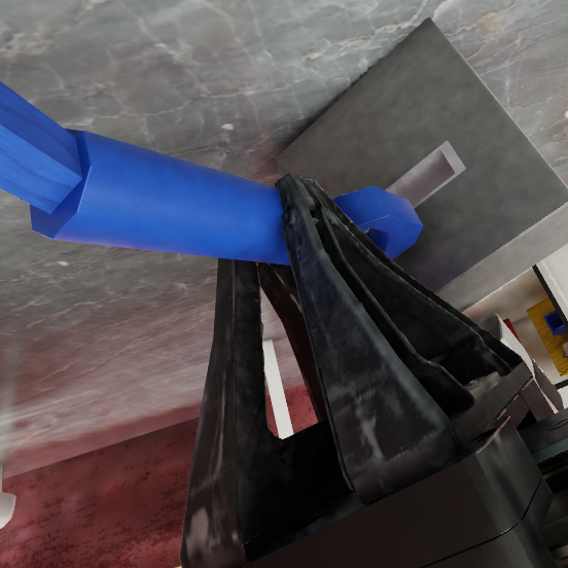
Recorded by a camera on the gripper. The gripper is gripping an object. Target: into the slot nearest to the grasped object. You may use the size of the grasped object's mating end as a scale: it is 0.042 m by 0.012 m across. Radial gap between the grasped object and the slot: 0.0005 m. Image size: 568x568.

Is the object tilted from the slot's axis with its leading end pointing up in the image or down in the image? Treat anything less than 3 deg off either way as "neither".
up
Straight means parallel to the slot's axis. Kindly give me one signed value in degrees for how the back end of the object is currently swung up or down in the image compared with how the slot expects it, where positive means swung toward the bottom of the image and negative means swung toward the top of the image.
+4°
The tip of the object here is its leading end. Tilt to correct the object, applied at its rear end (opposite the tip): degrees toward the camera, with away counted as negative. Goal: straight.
-6°
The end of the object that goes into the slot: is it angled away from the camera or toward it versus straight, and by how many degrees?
Away from the camera, 6°
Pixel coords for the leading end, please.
[384, 247]
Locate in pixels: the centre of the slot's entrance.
[405, 194]
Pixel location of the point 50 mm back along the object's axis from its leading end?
[299, 230]
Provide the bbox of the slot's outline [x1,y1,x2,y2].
[361, 149, 455, 237]
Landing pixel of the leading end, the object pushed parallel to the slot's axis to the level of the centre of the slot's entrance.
[392, 250]
